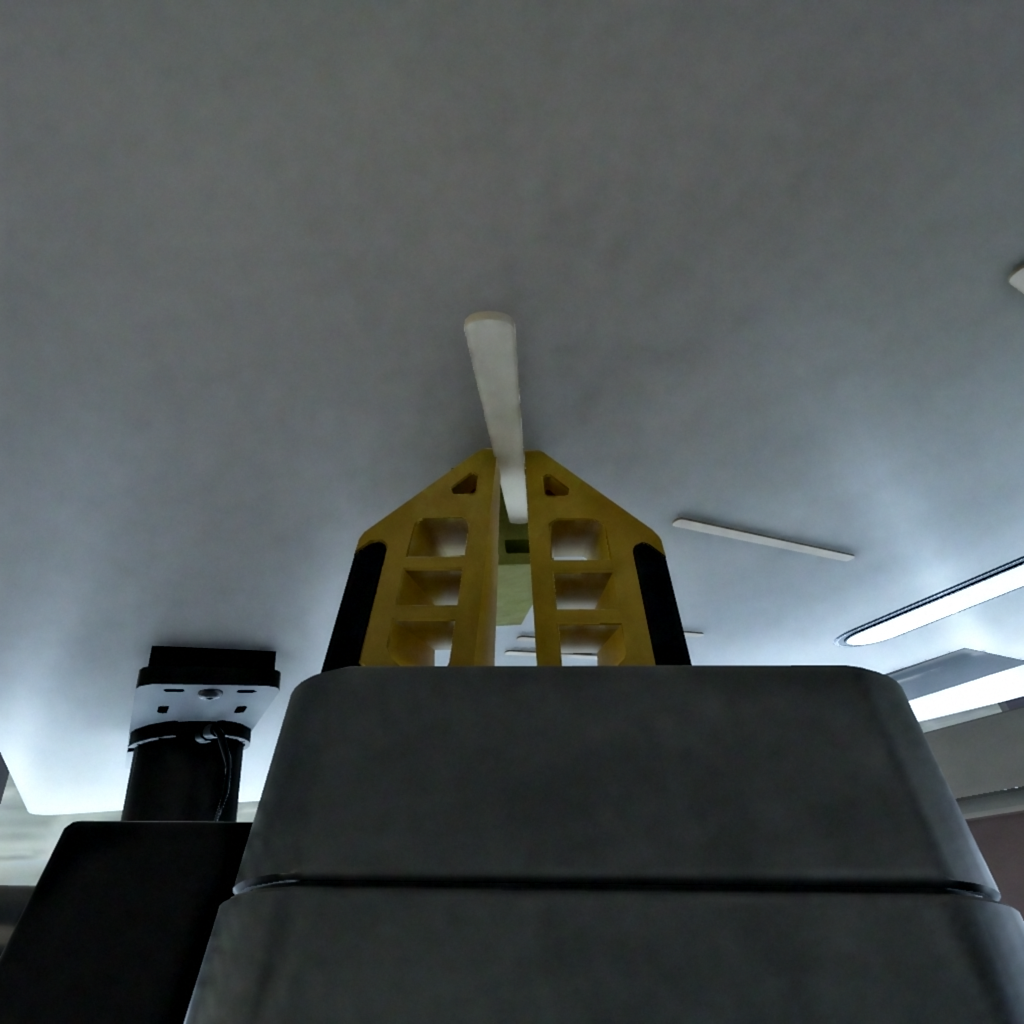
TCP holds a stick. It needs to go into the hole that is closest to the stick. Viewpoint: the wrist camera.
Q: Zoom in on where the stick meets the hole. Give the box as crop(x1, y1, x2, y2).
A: crop(460, 430, 600, 570)
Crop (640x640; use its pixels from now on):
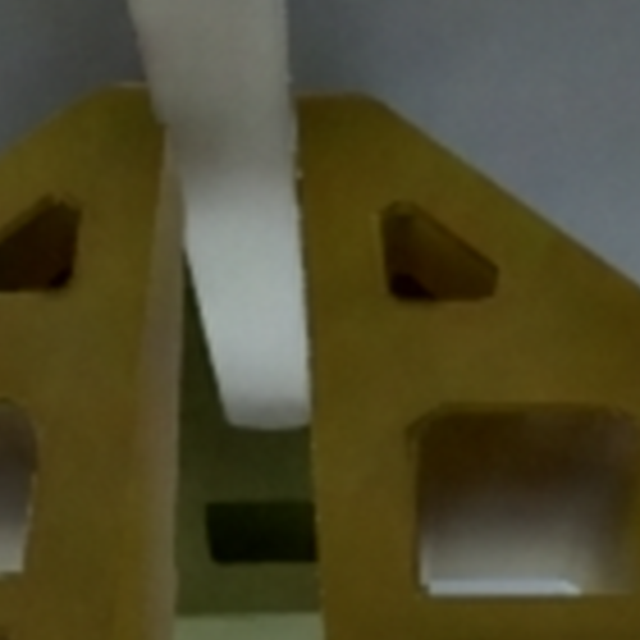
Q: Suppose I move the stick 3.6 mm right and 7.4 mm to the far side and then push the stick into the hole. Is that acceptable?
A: No. That move goes the wrong way. Tilt the stick's tail end 5° right and 26° to the far side, pivoting on its leading end. Twist it 7° counterclockwise, as seen from its tail end. Move the stick 3.6 mm right and 7.4 mm to the near side. Then slide it straight in.
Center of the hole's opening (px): (274, 531)
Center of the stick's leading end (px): (270, 420)
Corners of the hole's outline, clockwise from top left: (201, 501), (336, 499), (347, 562), (211, 565)
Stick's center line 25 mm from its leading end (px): (260, 354)
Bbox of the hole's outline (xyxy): [201, 499, 347, 565]
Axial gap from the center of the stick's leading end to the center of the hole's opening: 2.9 mm
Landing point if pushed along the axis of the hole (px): (262, 439)
